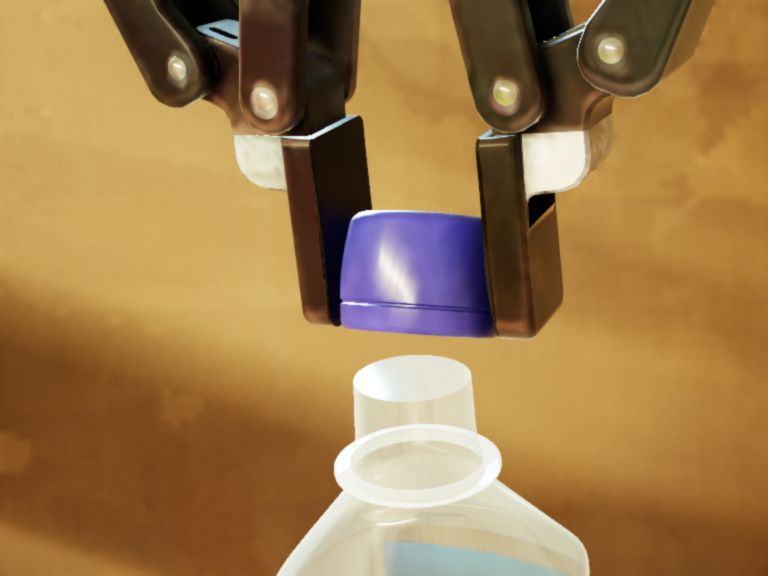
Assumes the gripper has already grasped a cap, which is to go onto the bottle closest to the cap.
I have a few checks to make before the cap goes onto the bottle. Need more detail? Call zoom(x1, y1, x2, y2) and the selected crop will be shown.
zoom(280, 180, 600, 500)
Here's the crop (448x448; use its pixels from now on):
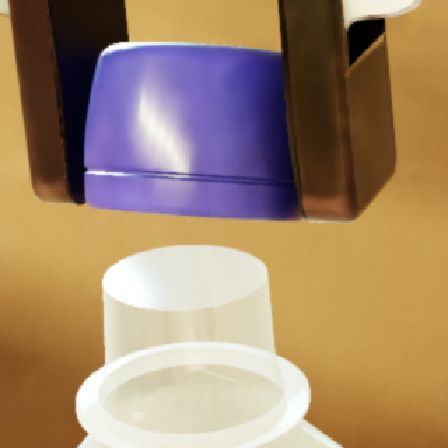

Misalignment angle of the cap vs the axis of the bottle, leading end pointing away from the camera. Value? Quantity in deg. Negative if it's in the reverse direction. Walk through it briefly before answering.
If it were straight, the cap would be seen about 69° from end-on
It's seen about 89° from end-on
Its rear end leans 89 - 69 = 20° farther from the camera, so its leading end points closer to the camera
Final answer: -20

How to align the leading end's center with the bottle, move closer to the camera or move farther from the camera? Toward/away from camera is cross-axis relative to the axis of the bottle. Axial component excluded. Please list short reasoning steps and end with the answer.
Leading end at [195, 213], bottle at [185, 275]
Gap along the axis ≈ 9.3 mm
Pushed straight on, it lands at [199, 276]
Its miss has a component of 2.2 px closer to the camera
Scale that way ≈ 2.87 px/mm
Offset = 2.2 / 2.87 = 0.8 mm
Final answer: farther

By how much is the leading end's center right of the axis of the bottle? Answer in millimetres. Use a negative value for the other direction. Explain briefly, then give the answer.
Leading end at [195, 213], bottle at [185, 275]
Gap along the axis ≈ 9.3 mm
Pushed straight on, it lands at [199, 276]
Its miss has a component of 13.7 px right
Scale that way ≈ 7.25 px/mm
Offset = 13.7 / 7.25 = 1.9 mm
Final answer: 1.9
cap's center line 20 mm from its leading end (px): [205, 67]
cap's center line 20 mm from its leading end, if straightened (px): [186, 72]
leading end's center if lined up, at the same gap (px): [181, 212]
